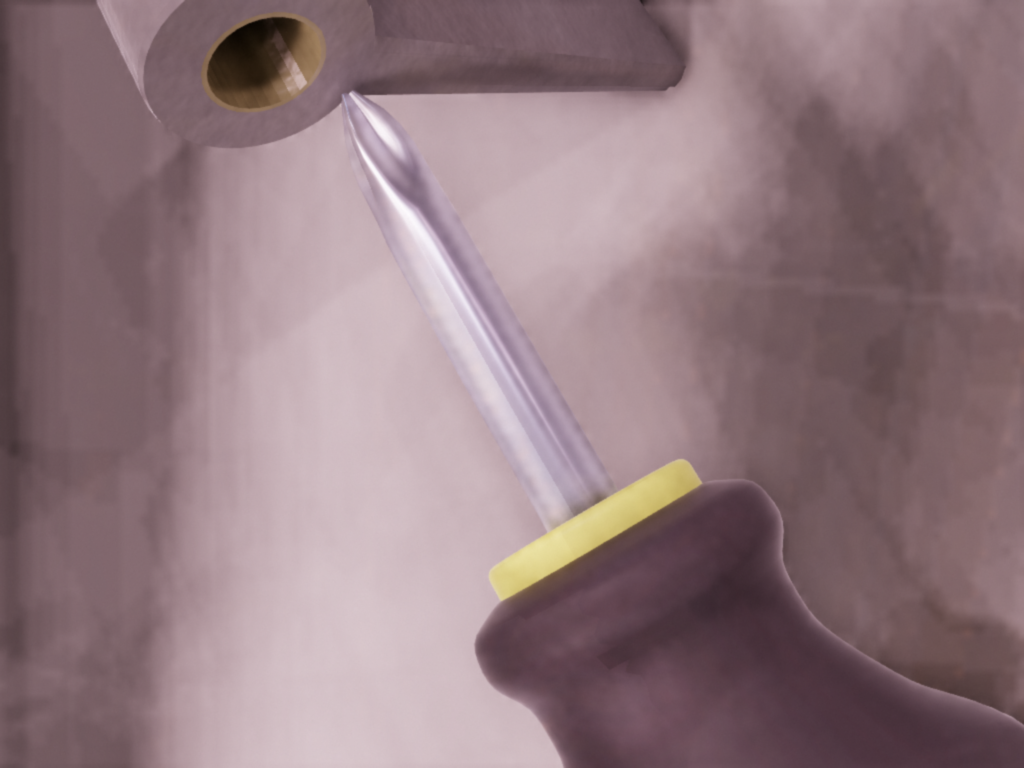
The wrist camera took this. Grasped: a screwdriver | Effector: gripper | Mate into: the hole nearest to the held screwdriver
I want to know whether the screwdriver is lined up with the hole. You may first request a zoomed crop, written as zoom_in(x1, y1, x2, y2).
zoom_in(150, 0, 560, 410)
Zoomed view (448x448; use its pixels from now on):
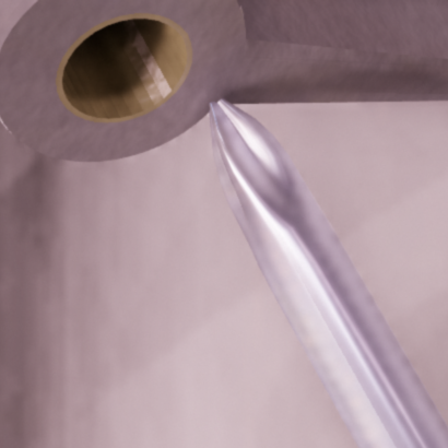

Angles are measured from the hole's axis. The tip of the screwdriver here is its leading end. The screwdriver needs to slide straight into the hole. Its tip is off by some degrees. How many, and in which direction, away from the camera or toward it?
3 degrees, toward the camera.

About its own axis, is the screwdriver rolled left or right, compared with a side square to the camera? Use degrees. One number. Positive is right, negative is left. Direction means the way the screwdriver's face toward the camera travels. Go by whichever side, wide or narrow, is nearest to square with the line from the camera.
21

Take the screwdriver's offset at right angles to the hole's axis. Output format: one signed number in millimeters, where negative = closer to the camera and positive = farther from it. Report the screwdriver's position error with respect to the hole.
6.7
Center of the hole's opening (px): (126, 71)
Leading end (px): (216, 105)
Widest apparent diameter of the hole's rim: 131 px
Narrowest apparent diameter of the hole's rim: 92 px
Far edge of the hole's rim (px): (149, 108)
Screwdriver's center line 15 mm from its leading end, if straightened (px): (306, 265)
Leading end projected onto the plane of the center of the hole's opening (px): (212, 97)
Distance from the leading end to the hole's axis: 8.0 mm
